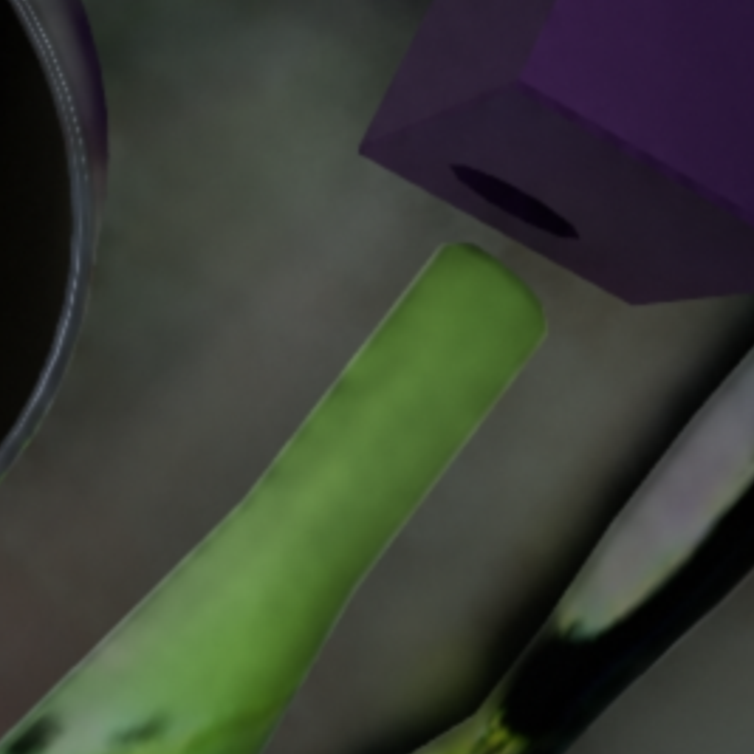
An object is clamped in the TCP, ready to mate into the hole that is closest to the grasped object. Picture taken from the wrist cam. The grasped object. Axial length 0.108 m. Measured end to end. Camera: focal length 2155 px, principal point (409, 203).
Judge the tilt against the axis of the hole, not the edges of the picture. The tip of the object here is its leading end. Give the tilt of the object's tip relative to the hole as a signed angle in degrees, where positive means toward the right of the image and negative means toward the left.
+12°
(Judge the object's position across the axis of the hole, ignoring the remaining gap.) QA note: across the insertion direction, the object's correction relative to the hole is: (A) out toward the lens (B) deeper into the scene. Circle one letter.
A
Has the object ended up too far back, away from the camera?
Yes
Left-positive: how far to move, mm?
2.0 mm
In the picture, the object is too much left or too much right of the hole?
Too much right
